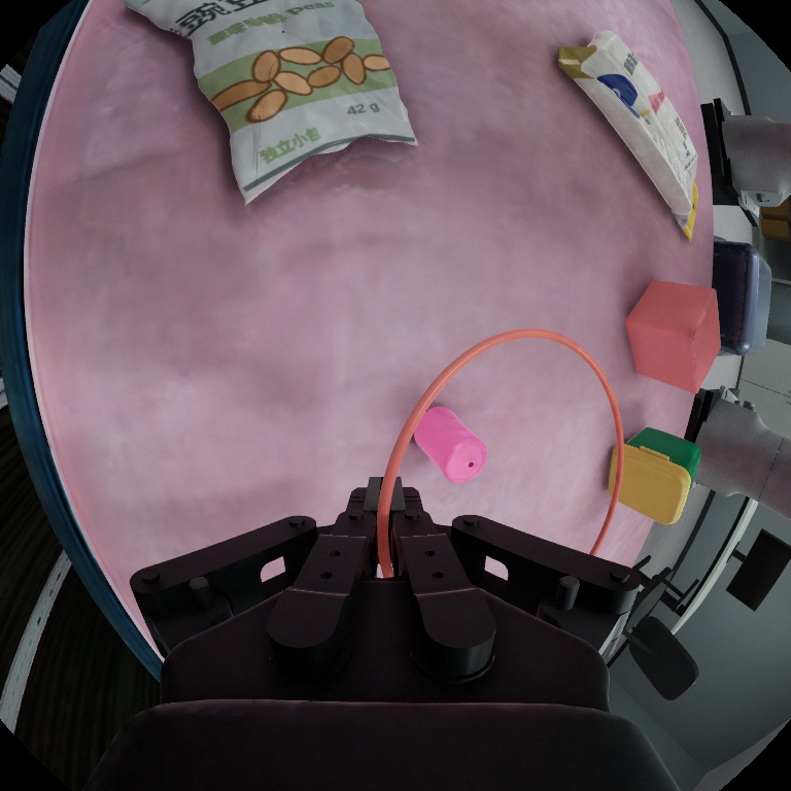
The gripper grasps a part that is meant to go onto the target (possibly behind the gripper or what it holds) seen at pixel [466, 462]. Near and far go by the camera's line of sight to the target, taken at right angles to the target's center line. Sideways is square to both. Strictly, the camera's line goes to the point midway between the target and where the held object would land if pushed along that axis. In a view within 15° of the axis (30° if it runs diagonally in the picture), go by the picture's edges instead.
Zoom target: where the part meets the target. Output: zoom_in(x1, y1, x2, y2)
zoom_in(320, 321, 790, 791)
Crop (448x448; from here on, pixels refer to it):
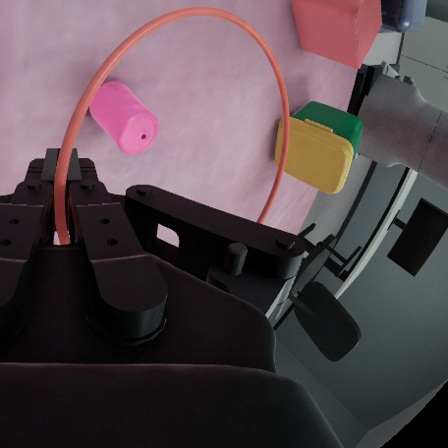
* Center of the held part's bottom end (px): [202, 168]
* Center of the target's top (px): [139, 134]
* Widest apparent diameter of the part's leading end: 308 px
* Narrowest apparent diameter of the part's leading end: 215 px
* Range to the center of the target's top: 19.2 cm
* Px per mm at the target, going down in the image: 1.8
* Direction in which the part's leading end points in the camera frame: [-0.39, -0.04, 0.92]
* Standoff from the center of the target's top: 49 mm
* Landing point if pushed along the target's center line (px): [147, 123]
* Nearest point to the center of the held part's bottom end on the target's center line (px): [192, 181]
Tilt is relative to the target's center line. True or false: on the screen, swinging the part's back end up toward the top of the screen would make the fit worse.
True
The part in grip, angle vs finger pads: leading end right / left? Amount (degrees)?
Unclear from this view: somewhere between 34° left and 3° left. A closer look or another angle would help.
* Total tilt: 15°
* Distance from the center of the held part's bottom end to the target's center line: 7 mm
